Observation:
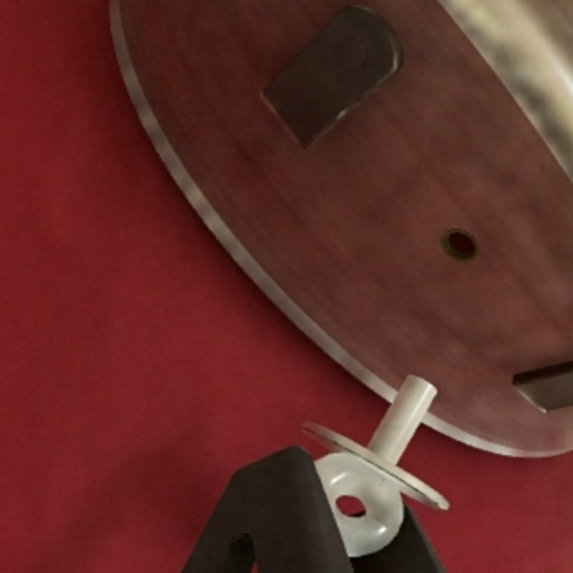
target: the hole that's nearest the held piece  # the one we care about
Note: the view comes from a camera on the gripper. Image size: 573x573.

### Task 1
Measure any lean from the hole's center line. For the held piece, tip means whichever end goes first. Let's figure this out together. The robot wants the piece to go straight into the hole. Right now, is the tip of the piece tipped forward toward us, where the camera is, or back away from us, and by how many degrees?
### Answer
Forward toward us, 22 degrees.
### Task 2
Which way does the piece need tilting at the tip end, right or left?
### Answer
Left
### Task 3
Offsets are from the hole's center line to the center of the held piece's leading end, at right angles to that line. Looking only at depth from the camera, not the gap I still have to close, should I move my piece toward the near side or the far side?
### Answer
Toward the near side.
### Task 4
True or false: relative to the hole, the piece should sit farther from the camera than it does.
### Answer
False
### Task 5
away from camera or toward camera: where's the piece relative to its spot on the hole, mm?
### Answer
away from camera, 2.9 mm
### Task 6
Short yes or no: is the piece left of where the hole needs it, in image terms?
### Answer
No
